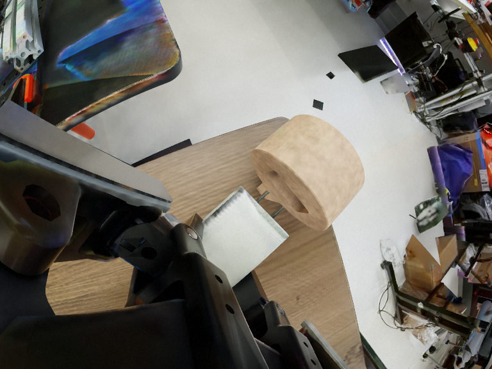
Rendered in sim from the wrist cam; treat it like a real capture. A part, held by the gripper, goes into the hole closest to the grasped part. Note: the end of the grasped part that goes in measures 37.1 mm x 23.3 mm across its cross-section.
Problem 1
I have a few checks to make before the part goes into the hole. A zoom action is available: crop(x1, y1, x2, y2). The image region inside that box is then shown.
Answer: crop(150, 80, 390, 320)
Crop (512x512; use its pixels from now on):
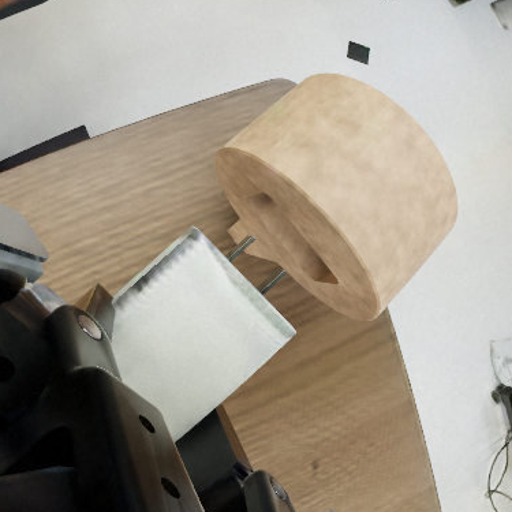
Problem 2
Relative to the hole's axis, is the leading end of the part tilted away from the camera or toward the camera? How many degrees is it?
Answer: 6° toward
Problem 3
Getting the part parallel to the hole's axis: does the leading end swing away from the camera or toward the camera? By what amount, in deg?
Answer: 6° away
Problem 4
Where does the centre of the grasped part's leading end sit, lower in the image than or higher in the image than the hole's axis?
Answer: higher
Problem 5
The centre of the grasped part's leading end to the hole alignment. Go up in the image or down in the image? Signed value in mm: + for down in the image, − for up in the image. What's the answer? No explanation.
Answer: +1.8
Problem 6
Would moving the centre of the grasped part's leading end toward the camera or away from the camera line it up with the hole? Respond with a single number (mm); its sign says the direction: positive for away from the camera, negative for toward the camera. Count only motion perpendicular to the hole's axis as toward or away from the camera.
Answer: +25.4
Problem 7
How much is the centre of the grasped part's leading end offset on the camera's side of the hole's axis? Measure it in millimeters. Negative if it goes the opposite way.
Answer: +25.4
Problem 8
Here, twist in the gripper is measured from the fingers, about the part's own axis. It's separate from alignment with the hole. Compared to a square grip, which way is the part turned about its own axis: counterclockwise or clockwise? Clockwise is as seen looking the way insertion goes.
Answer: counterclockwise
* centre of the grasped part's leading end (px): [268, 253]
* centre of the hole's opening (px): [291, 240]
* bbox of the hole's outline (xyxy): [244, 190, 342, 285]
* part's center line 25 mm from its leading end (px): [197, 318]
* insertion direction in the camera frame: [0.74, -0.65, 0.17]
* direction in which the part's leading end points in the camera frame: [0.74, -0.67, 0.07]
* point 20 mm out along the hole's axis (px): [246, 282]
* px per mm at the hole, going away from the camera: 0.9
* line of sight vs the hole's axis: 74°
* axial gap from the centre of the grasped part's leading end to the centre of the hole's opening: 14.5 mm
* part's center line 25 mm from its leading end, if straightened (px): [197, 318]
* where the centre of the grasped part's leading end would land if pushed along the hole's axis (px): [306, 217]
